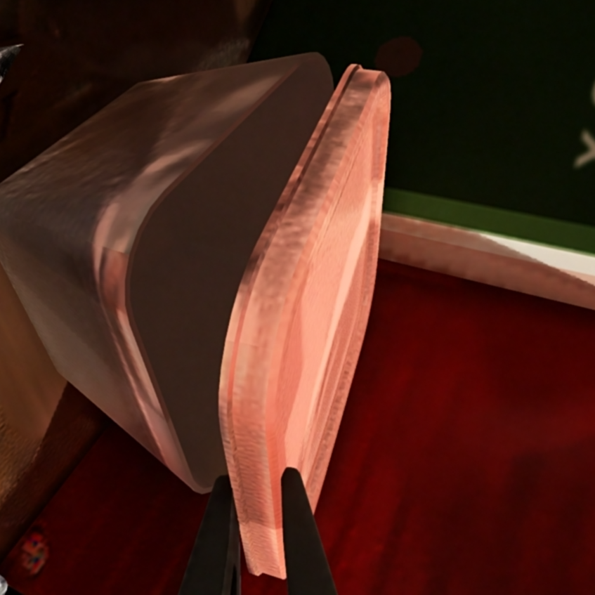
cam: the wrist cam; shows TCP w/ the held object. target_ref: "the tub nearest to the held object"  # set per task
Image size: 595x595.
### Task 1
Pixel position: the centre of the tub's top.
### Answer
[268, 271]

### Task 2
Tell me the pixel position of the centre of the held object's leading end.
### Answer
[310, 312]

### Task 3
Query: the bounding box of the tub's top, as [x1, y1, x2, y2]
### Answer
[99, 27, 345, 522]

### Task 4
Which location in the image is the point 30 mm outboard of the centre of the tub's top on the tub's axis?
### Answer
[370, 298]

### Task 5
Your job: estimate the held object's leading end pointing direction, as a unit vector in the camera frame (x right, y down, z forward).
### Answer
[-0.95, -0.18, 0.25]

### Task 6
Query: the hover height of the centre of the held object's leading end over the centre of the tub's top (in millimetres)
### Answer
16 mm

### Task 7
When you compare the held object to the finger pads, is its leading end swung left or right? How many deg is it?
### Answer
left, 70°

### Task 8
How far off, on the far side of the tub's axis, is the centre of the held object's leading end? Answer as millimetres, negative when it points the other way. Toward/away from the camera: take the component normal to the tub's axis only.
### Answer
-2

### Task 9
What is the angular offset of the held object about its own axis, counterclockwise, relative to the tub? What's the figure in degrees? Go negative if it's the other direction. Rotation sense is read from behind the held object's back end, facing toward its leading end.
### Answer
+1

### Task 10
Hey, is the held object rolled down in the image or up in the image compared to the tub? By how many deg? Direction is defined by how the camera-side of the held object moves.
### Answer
down, 1°

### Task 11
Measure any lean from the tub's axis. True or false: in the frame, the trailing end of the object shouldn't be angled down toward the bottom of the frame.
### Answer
False

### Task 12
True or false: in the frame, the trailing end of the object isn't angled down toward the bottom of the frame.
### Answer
True

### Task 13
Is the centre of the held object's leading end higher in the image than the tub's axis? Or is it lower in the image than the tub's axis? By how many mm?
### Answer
lower, 8 mm

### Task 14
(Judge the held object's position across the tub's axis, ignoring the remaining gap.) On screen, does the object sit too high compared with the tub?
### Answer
No

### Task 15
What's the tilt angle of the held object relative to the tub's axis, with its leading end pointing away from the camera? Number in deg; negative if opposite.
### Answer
-9

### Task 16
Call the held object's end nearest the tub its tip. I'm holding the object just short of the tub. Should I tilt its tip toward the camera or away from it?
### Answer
Away from the camera.
